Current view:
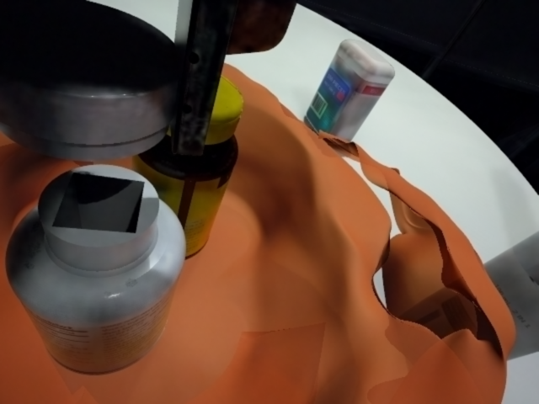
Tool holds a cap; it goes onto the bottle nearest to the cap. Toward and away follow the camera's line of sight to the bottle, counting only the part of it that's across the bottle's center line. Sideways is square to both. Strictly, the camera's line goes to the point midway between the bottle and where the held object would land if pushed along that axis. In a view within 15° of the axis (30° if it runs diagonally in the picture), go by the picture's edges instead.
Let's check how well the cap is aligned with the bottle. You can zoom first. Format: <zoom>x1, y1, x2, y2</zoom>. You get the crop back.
<zoom>0, 0, 300, 300</zoom>
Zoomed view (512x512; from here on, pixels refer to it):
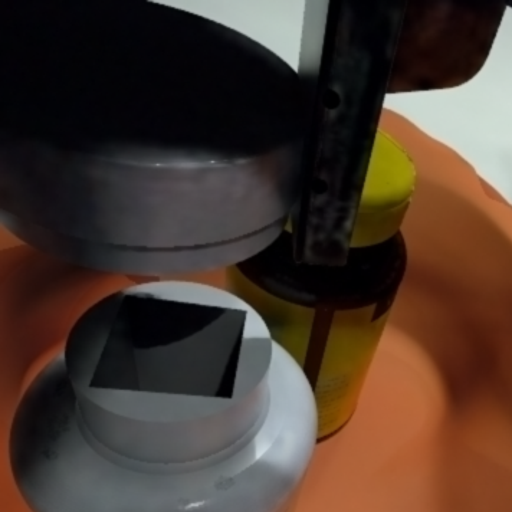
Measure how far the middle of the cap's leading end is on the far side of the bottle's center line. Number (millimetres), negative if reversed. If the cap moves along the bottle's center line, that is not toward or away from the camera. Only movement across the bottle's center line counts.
4
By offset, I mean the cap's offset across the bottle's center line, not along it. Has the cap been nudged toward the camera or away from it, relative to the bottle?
Away from it
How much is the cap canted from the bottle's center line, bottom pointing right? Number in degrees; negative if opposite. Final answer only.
0.9
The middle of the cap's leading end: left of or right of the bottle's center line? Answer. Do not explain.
Left
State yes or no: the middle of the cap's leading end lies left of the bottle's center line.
Yes
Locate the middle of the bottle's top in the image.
[176, 344]
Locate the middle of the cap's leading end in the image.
[154, 185]
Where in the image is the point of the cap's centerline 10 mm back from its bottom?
[147, 117]
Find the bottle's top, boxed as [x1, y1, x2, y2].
[63, 280, 272, 422]
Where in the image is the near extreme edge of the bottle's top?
[182, 421]
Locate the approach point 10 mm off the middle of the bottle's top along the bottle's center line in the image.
[174, 306]
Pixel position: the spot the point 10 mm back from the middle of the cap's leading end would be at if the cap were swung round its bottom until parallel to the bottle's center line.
[148, 118]
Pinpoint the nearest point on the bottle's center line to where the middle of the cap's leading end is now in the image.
[167, 203]
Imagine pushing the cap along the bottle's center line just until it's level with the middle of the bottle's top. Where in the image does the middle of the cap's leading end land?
[166, 327]
